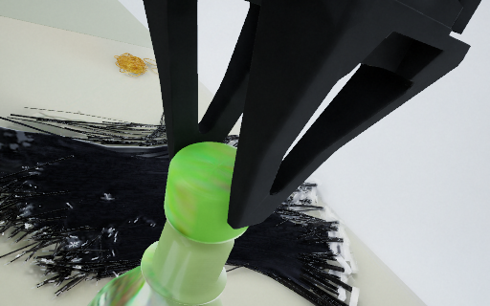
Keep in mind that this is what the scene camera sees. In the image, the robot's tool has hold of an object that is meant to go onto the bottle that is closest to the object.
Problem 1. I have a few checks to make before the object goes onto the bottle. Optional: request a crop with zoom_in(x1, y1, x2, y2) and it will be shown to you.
zoom_in(150, 130, 310, 290)
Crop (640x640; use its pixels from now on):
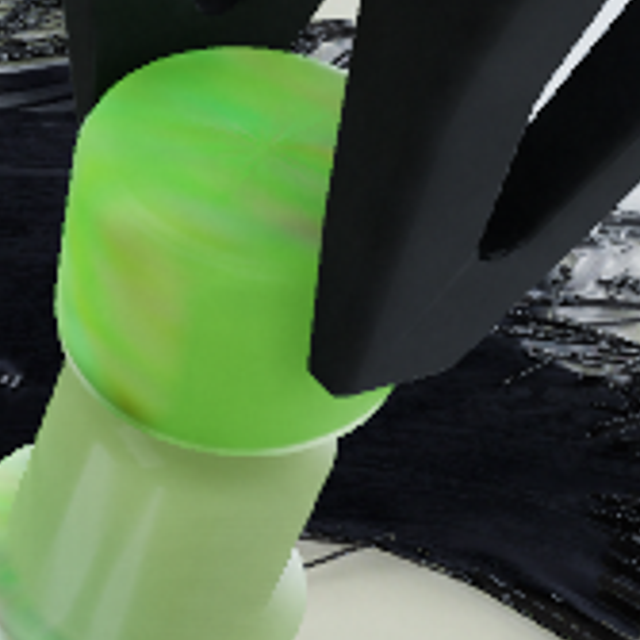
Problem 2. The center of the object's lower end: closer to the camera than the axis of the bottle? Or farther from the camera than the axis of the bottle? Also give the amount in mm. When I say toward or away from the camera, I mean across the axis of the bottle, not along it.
3.8 mm farther
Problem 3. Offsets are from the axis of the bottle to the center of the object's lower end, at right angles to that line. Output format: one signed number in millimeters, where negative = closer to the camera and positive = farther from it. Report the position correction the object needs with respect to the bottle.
-3.8
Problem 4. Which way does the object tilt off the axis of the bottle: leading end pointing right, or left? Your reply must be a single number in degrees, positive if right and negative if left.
+9
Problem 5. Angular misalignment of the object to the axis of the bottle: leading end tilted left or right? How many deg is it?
9° right
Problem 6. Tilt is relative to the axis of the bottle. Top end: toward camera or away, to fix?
away
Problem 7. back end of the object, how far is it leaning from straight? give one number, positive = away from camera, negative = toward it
-12°
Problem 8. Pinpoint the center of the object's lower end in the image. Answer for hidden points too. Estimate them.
[233, 322]
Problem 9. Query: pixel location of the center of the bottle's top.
[202, 405]
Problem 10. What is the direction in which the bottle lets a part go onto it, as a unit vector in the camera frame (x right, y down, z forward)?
[-0.36, 0.84, 0.40]
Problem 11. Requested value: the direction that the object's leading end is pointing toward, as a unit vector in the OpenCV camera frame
[-0.17, 0.79, 0.58]
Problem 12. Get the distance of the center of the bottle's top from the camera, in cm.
14.7 cm
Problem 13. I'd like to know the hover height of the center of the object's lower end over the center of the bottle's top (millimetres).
6.3
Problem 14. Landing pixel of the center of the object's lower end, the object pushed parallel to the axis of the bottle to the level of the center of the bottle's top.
[210, 380]
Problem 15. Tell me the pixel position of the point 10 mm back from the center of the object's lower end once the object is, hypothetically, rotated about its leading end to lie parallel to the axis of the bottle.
[273, 227]
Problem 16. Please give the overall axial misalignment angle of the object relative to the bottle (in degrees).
15
